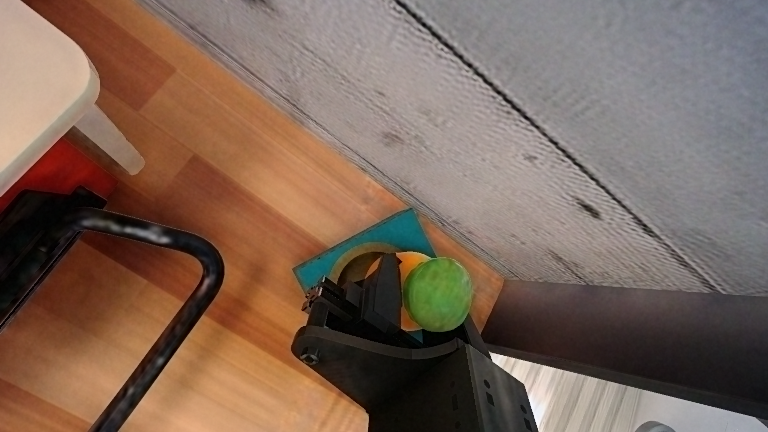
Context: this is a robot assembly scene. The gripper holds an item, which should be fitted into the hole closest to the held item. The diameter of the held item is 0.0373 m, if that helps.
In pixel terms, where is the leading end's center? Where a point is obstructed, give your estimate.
(395, 288)
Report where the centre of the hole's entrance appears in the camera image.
(375, 292)
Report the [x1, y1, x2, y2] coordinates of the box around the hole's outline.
[335, 251, 412, 334]
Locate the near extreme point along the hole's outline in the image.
(336, 284)
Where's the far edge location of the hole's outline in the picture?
(412, 299)
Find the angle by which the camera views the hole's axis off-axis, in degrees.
20
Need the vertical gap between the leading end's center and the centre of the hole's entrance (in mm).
2.0
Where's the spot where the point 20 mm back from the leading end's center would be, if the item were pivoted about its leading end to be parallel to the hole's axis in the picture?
(411, 291)
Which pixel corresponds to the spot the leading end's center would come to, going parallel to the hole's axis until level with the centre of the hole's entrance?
(394, 288)
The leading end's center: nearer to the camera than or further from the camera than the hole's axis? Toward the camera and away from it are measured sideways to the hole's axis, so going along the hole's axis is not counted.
Further
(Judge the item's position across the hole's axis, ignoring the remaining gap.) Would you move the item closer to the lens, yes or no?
Yes
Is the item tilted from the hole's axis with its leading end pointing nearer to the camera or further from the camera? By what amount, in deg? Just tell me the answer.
6° nearer
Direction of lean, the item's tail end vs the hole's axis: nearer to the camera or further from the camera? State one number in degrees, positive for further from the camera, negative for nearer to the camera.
6
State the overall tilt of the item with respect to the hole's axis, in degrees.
6
